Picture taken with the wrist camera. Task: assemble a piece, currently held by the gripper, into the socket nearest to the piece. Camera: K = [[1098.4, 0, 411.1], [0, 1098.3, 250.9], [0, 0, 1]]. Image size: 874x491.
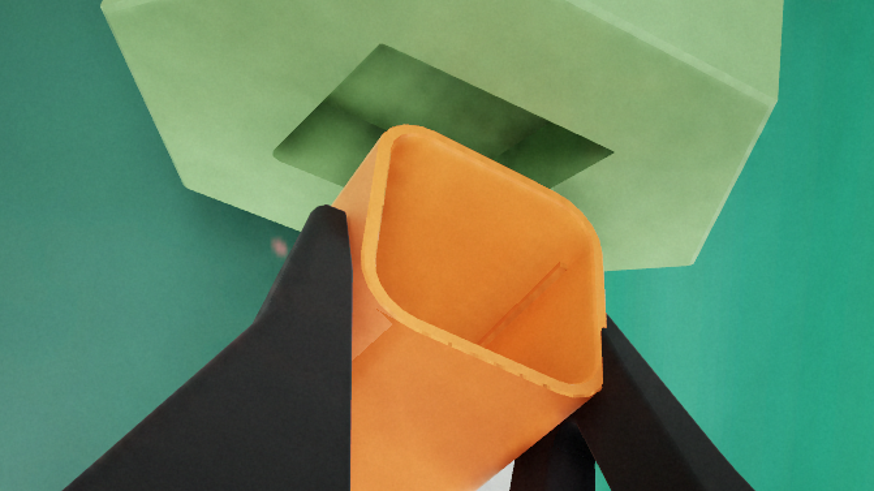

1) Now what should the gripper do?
Swing the piece's back end 4° left and 22° to the far side, pivoting on its leading end. Shift the piece 1.9 mm left and 6.3 mm to the near side. Then slide it straight in.
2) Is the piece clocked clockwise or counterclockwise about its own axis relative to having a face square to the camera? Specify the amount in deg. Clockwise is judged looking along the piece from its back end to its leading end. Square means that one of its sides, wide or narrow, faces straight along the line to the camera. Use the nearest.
Clockwise, 27°
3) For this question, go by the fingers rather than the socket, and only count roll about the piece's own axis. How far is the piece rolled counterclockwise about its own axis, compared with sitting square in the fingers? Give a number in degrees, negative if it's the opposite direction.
-5
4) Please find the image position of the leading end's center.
[426, 243]
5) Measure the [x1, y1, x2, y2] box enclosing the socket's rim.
[266, 42, 615, 236]
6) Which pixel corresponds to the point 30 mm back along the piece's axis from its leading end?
[409, 424]
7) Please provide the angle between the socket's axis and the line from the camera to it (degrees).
61°
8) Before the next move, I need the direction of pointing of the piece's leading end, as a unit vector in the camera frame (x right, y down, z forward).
[0.07, -0.70, 0.71]
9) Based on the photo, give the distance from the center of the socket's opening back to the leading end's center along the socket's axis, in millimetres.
10.1 mm
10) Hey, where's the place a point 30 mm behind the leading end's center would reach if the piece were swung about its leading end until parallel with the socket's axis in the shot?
[383, 460]
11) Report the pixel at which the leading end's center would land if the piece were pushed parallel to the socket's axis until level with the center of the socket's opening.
[439, 178]
